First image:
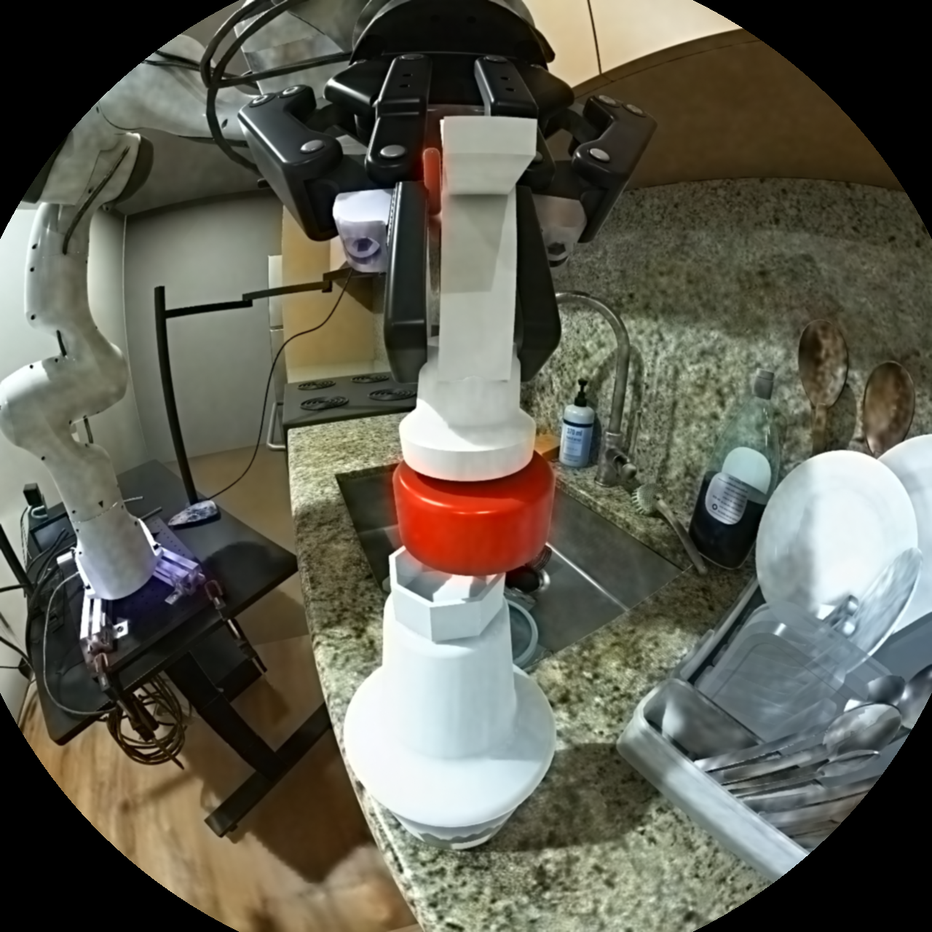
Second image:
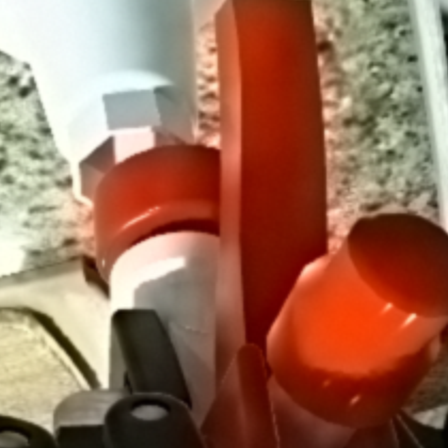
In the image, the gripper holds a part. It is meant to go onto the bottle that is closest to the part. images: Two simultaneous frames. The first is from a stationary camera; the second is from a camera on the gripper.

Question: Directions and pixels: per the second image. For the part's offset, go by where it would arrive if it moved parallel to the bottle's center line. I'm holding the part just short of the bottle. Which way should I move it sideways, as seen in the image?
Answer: Left.
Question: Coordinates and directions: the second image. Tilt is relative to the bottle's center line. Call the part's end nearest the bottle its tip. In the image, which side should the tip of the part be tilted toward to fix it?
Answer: Left
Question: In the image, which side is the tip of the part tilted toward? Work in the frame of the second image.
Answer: Right
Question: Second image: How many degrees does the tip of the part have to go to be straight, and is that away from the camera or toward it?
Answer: 3°, away from the camera
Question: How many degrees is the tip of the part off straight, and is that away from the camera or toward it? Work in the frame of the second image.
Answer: 3°, toward the camera
